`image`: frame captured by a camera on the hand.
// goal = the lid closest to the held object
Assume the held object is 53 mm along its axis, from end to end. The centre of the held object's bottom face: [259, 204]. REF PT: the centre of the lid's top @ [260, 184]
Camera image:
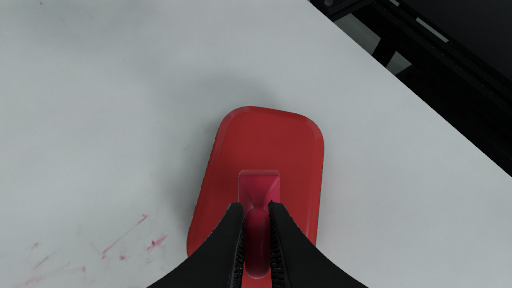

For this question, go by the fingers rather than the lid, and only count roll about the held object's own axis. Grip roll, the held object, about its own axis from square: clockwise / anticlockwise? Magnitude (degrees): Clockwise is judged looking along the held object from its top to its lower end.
anticlockwise, 1°

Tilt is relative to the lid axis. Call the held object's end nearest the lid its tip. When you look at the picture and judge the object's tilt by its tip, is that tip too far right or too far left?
The tip is too far right.

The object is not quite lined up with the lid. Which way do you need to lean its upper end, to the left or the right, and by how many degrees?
To the right, 2°

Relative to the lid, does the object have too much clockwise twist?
No.

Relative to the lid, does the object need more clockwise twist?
Yes.

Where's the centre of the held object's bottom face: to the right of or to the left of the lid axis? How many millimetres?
left, 1 mm

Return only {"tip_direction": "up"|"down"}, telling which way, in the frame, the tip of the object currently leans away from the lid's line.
{"tip_direction": "up"}

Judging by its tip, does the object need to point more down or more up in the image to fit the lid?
down

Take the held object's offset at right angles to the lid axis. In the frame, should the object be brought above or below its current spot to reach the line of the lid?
Above

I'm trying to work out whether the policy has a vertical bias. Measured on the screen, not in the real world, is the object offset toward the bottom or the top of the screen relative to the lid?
Bottom
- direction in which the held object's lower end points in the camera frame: [0.03, -0.10, 0.99]
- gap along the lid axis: 28 mm
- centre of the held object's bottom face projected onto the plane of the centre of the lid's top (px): [258, 215]
